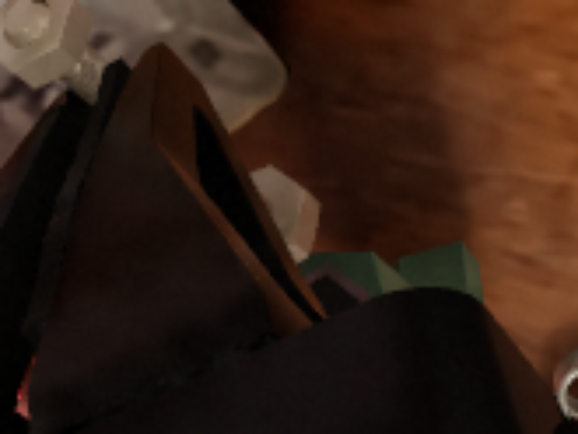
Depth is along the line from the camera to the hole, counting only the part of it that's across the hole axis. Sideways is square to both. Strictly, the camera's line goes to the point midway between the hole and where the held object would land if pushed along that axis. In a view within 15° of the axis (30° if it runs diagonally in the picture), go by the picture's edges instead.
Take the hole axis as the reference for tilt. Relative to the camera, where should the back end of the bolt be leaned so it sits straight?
Away from the camera
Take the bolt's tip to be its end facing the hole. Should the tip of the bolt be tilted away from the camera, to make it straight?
No
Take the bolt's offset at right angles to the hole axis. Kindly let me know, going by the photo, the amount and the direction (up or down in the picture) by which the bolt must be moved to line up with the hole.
Down, 8.1 mm
